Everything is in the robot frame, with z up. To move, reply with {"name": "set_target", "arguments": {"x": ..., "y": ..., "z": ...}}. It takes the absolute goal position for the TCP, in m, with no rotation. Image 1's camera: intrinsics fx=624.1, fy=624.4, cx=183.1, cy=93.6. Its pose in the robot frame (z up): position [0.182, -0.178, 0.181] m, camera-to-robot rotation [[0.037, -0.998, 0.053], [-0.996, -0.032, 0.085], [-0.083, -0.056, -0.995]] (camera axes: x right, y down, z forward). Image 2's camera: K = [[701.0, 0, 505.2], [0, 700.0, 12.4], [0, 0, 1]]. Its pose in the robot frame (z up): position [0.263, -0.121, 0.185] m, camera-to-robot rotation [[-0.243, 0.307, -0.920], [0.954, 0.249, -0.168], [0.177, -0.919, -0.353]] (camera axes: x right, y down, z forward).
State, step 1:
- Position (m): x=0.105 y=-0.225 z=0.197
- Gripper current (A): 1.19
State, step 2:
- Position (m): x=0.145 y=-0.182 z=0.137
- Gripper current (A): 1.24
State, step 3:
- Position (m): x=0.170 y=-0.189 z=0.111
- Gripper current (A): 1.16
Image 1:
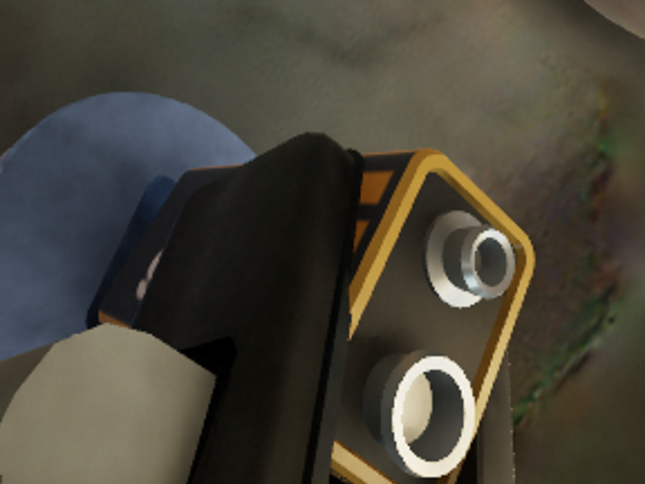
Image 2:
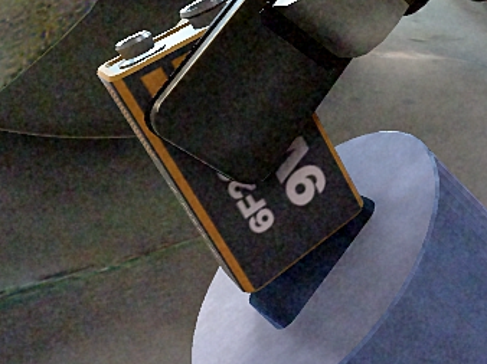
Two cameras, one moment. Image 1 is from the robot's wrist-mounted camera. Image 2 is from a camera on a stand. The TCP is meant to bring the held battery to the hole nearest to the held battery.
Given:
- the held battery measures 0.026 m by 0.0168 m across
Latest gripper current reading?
1.16 A
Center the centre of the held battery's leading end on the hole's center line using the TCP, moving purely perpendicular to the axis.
{"name": "set_target", "arguments": {"x": 0.170, "y": -0.189, "z": 0.111}}
